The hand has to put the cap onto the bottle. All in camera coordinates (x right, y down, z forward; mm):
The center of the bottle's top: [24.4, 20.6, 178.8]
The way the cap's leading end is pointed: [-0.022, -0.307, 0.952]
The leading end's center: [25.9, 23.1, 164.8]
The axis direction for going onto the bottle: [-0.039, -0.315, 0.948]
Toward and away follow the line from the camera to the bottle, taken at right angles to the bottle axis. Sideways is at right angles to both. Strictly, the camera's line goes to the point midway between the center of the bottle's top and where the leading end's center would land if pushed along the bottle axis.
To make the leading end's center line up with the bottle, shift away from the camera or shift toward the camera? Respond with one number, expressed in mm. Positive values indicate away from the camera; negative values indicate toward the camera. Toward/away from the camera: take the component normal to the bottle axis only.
1.5
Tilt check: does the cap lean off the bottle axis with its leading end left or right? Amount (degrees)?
Right, 1 degree
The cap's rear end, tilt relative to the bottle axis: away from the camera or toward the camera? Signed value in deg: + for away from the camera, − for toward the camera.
-1
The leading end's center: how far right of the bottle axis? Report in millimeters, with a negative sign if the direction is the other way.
1.6
